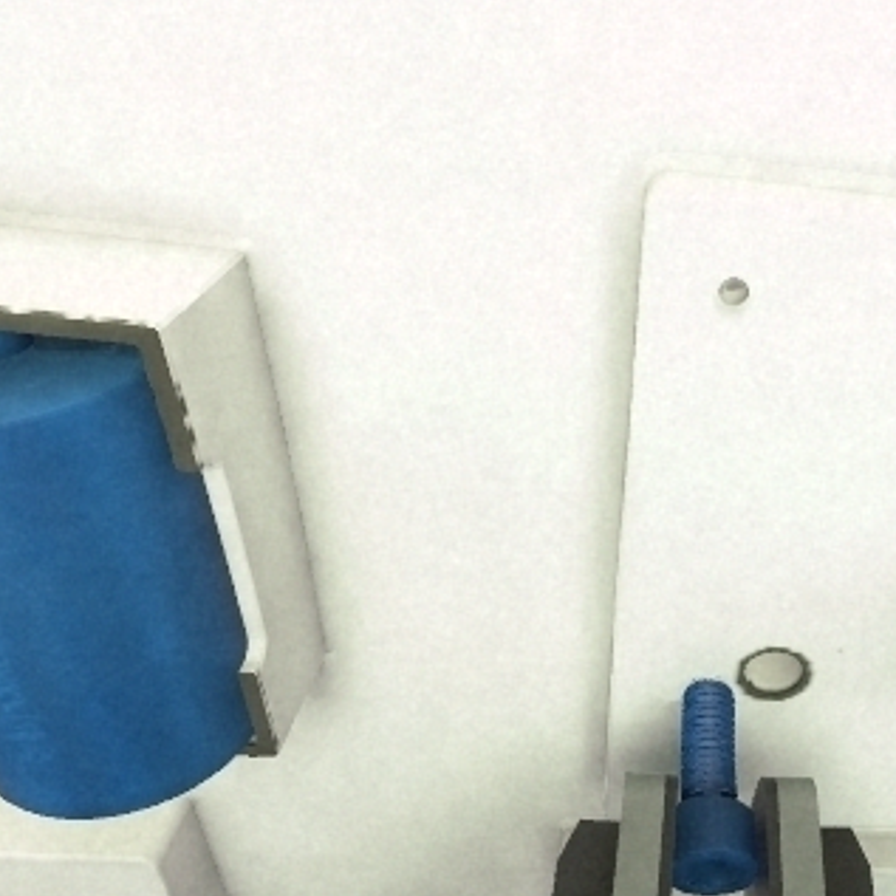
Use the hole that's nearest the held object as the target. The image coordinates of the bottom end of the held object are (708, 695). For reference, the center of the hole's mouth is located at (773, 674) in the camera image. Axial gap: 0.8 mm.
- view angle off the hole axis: 49.1°
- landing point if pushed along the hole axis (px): (708, 691)
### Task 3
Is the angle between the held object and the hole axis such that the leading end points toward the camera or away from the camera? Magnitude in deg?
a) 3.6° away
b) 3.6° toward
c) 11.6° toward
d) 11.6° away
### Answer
b
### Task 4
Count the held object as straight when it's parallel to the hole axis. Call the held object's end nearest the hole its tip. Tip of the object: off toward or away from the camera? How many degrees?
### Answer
Toward, 3.6°
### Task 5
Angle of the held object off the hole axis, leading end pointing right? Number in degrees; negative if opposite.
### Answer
-0.4
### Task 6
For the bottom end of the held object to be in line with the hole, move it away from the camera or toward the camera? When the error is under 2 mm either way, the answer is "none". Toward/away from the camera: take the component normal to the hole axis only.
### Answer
toward
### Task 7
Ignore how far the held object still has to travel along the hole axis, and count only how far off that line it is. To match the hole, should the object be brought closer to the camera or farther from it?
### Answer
Closer
